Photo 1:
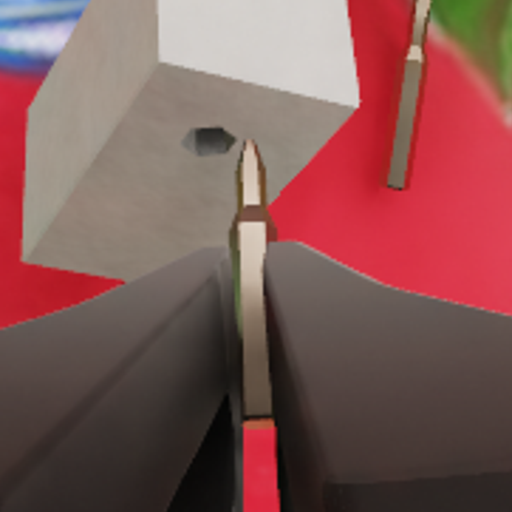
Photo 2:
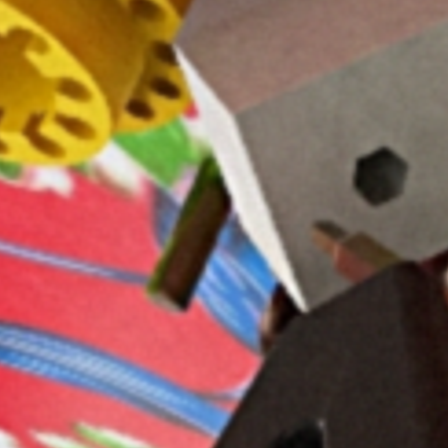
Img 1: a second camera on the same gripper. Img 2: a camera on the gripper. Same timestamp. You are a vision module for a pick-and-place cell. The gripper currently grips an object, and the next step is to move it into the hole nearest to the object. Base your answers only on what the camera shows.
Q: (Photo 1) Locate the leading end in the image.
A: (249, 141)

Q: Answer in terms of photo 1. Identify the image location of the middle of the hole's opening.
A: (208, 141)

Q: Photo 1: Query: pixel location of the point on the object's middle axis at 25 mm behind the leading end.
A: (259, 402)

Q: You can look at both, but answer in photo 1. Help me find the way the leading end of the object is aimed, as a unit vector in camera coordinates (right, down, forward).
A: [0.00, -0.87, 0.49]

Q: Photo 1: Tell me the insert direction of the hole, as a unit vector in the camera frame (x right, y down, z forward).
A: [-0.01, -0.80, 0.60]

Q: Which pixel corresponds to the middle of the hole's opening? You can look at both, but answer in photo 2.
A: (380, 176)

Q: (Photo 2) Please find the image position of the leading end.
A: (315, 227)

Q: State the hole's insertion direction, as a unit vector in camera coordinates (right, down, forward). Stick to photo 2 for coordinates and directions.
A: [-0.28, -0.30, 0.91]

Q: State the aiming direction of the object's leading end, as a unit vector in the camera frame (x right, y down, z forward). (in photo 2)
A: [-0.39, -0.21, 0.90]

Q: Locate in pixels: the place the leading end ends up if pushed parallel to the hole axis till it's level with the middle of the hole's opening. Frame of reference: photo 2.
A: (299, 207)

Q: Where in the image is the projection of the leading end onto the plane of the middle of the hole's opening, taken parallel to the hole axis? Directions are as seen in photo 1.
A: (246, 100)

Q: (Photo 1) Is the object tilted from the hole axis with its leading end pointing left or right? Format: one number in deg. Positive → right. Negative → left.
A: 1

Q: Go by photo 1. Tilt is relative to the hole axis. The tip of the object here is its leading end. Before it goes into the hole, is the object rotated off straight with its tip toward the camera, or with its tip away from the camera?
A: It's rotated with its tip toward the camera.

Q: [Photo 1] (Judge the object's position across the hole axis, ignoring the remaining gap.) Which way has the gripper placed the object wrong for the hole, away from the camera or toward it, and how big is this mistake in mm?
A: Toward the camera, 6.8 mm.

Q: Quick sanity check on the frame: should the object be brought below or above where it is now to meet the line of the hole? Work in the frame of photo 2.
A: Above

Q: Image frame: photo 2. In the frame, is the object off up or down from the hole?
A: down

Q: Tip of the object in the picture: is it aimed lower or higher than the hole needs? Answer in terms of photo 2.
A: lower

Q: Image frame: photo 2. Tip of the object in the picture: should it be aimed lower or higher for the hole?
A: higher

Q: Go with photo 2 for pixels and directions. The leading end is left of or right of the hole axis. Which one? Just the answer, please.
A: left

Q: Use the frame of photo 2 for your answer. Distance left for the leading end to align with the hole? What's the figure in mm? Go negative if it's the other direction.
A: -7.6

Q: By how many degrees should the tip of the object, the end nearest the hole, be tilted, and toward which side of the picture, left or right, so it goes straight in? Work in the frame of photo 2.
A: 6° to the right

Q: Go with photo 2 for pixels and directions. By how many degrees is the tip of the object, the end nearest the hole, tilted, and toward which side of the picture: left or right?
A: 6° to the left
